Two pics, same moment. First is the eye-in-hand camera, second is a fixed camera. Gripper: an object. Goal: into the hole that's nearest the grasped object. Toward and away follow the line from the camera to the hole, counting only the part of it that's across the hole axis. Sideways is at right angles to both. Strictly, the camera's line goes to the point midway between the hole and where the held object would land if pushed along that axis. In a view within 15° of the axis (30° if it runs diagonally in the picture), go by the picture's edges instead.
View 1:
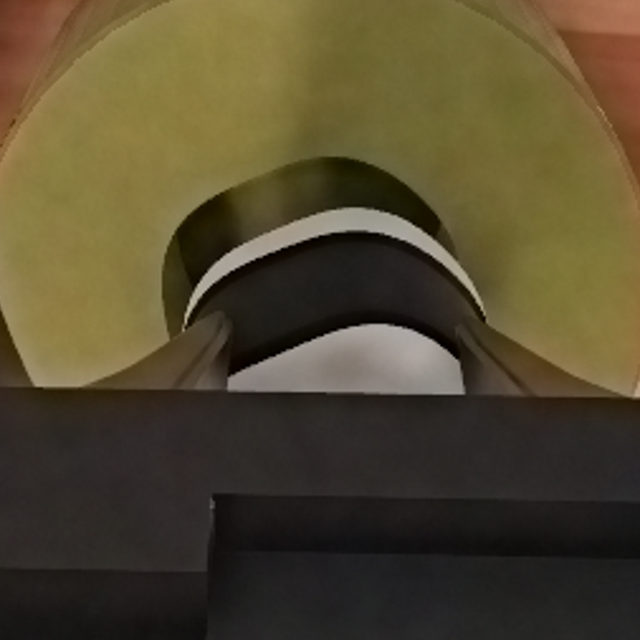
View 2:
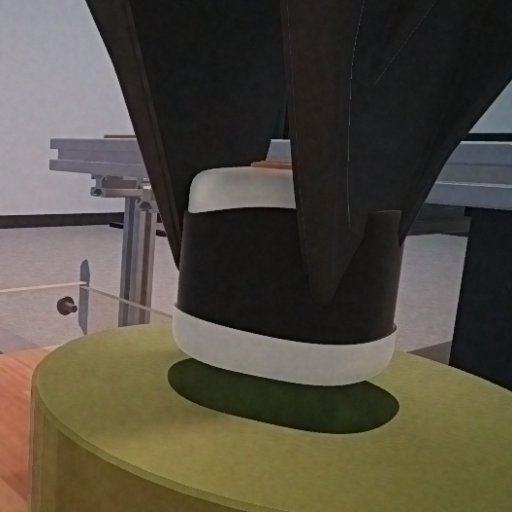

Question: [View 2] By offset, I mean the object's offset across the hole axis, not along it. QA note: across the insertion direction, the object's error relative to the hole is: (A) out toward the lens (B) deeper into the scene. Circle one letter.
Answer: B
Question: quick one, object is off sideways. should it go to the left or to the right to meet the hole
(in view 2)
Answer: to the right
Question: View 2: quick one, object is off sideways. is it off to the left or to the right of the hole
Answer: to the left
